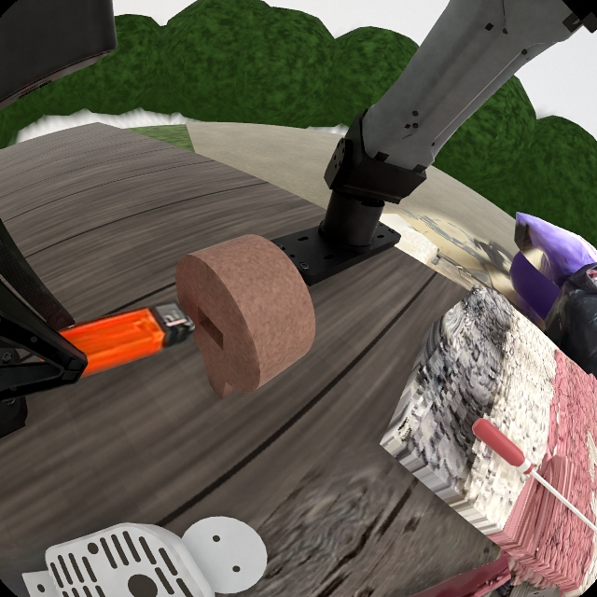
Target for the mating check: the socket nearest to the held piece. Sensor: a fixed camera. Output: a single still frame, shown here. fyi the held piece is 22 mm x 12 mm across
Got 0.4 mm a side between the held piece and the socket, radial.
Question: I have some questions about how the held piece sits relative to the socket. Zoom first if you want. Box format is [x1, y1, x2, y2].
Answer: [50, 240, 290, 480]
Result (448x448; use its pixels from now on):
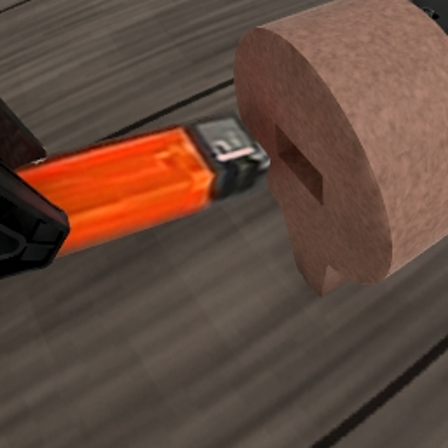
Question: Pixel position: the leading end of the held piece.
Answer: (248, 149)
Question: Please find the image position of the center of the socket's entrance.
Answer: (298, 164)
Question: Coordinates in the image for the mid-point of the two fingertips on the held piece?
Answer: (38, 196)
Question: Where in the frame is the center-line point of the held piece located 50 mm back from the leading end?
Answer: (80, 196)
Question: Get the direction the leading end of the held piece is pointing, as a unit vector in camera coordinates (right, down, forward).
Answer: [0.63, -0.20, 0.75]
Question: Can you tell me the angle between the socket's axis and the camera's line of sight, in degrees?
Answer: 70 deg
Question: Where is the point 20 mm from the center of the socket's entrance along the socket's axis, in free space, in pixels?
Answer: (234, 197)
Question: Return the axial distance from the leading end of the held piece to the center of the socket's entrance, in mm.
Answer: 7.0 mm
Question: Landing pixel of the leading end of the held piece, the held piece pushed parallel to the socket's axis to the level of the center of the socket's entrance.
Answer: (269, 139)
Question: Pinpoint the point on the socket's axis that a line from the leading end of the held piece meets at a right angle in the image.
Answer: (276, 175)
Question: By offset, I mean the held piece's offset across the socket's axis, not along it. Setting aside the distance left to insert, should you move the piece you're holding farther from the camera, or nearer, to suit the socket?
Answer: Nearer
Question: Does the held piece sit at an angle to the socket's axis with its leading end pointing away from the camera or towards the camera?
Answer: Away
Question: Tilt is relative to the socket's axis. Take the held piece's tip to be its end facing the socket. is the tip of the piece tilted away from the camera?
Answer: yes
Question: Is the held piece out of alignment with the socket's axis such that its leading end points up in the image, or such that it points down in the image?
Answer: Down
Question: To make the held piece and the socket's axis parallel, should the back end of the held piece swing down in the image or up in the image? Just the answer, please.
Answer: Down
